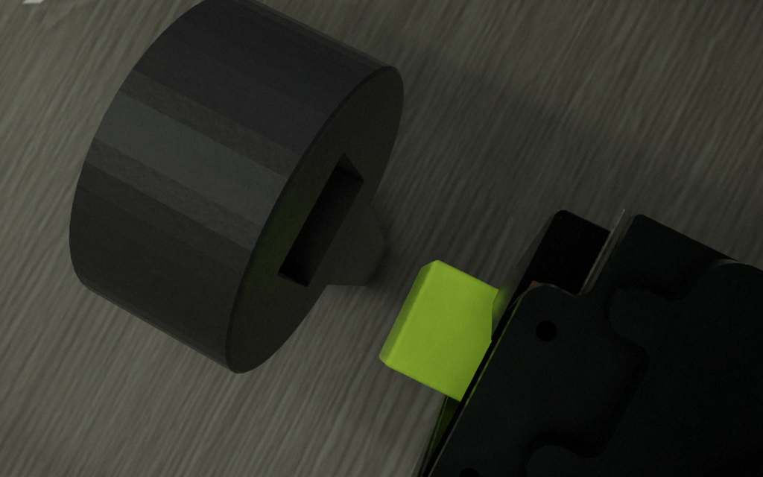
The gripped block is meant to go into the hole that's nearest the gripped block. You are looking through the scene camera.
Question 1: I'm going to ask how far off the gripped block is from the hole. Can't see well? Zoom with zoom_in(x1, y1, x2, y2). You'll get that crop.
zoom_in(120, 67, 530, 477)
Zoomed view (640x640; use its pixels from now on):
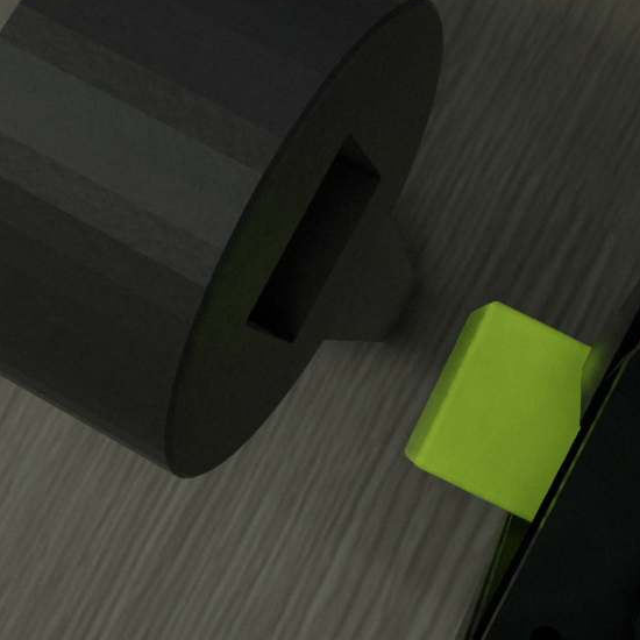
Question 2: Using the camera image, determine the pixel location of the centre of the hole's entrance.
(318, 245)
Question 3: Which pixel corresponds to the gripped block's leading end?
(444, 380)
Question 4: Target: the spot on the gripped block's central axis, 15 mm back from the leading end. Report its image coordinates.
(540, 427)
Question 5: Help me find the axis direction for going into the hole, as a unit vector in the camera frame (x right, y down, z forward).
[-0.87, -0.46, 0.17]
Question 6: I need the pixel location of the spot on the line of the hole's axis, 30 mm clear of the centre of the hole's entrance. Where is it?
(504, 343)
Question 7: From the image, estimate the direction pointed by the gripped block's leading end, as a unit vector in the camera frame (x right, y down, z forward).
[-0.90, -0.44, -0.02]
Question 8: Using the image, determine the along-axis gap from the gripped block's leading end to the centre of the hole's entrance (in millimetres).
24.9 mm
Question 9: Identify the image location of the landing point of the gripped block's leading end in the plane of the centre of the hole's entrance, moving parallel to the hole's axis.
(292, 299)
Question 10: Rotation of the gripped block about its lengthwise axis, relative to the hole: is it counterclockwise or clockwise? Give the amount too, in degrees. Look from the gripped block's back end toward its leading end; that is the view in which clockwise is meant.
Clockwise, 2°
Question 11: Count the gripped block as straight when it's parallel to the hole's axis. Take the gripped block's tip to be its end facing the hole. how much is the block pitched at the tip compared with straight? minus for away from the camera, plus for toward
+11°
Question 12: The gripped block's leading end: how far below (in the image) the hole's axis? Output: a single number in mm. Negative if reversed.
+8.6
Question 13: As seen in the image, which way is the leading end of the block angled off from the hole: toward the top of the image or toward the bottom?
bottom
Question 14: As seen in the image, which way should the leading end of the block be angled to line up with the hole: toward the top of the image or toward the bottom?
top
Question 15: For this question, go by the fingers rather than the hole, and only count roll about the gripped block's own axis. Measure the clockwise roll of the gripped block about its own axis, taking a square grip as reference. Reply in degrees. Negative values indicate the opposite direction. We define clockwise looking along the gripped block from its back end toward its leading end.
+12
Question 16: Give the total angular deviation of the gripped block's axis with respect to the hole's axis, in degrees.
11°
